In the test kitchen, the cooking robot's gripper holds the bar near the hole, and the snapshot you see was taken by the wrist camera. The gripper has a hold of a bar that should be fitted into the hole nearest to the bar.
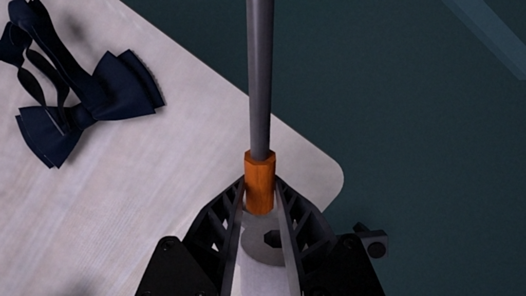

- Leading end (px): (259, 204)
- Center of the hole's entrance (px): (278, 238)
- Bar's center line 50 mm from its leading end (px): (260, 138)
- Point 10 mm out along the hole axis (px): (278, 225)
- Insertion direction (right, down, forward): [-0.02, 0.97, 0.26]
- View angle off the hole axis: 54 degrees
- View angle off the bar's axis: 41 degrees
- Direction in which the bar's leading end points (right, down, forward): [-0.01, 0.82, 0.58]
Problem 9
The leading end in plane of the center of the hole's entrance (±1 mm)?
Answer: No
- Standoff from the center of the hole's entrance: 27 mm
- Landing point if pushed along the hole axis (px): (259, 241)
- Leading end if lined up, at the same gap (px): (279, 202)
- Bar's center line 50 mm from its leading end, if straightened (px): (261, 126)
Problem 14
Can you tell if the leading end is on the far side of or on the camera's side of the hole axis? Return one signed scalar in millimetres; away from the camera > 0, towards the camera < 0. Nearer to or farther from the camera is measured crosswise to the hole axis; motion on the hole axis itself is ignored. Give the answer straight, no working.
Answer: -4
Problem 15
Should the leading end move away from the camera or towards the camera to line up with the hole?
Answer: Away
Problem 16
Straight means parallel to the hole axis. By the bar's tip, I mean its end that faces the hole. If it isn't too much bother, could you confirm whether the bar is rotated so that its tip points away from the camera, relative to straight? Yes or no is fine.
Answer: Yes
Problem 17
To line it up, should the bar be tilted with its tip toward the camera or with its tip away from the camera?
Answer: Tilt it 20° with its tip toward the camera.
